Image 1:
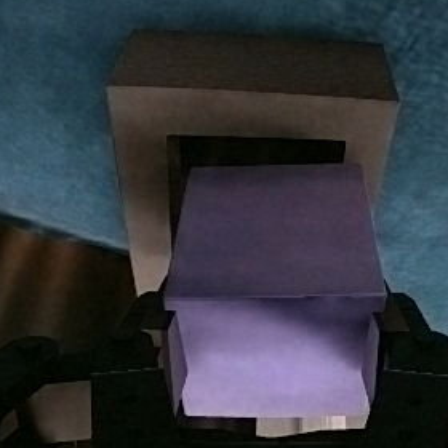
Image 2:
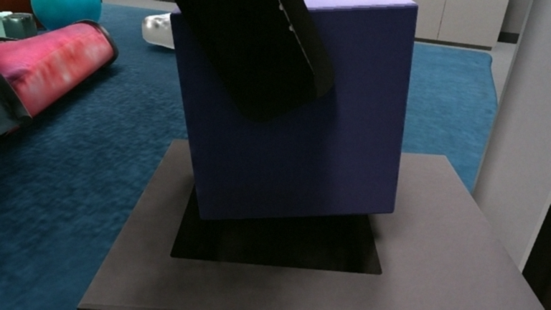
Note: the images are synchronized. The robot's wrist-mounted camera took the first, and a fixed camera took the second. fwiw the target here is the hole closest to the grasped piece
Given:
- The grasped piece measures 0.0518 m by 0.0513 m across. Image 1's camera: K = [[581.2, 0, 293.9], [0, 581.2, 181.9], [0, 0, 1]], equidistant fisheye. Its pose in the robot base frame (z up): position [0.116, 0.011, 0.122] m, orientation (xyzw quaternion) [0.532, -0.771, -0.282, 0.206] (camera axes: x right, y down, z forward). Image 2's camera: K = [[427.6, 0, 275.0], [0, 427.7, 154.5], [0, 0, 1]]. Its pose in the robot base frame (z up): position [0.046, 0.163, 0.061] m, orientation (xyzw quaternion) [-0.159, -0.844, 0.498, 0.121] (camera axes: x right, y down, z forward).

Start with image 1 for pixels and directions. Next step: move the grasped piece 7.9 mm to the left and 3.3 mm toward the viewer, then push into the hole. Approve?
Not yet. Swing the grasped piece's back end 5 degrees away from the viewer, pivoting on its leading end. Roll it 4 degrees clockwise, as seen from its back end. Then make that move, and guide it straight in.
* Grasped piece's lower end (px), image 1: (274, 230)
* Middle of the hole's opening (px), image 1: (250, 204)
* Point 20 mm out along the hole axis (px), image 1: (248, 250)
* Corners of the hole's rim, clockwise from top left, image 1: (162, 131), (346, 141), (324, 264), (172, 256)
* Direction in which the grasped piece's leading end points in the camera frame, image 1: [-0.01, -0.59, 0.81]
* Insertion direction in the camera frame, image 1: [-0.02, -0.65, 0.76]
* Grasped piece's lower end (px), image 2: (288, 168)
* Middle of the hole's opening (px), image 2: (276, 204)
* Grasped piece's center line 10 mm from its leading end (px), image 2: (288, 140)
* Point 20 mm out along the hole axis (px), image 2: (279, 146)
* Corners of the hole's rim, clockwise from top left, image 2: (204, 156), (356, 165), (382, 274), (163, 260)
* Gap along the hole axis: 8.2 mm
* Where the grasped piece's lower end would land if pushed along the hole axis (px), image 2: (287, 190)
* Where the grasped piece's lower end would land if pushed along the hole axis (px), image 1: (275, 212)
